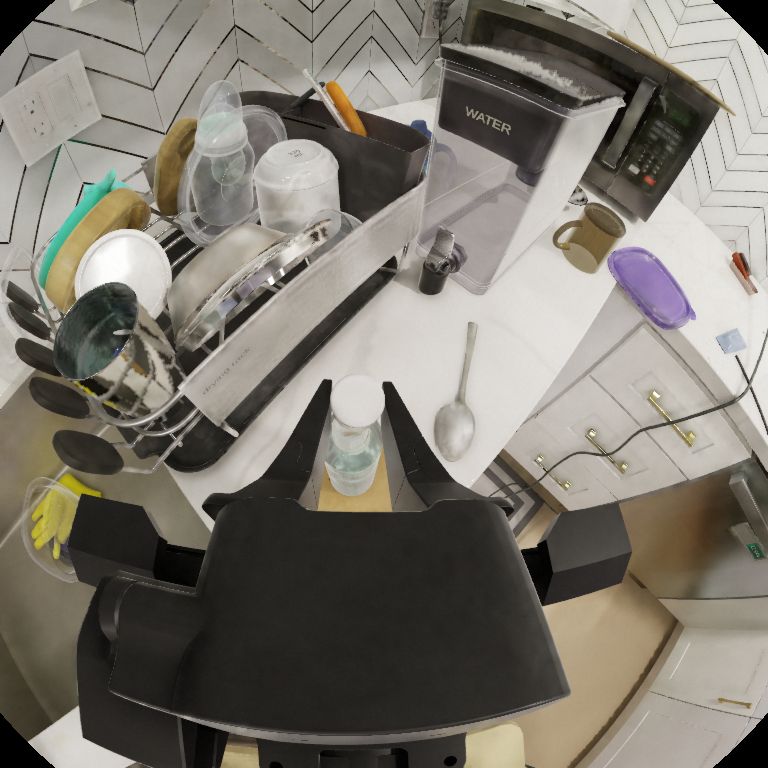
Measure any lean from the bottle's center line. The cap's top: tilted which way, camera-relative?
Toward the camera.
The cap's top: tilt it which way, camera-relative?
Away from the camera.
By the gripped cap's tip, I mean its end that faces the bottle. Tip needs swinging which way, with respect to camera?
Toward the camera.
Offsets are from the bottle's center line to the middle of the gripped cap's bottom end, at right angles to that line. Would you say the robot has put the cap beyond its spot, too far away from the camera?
Yes
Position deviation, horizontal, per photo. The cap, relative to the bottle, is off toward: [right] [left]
Right
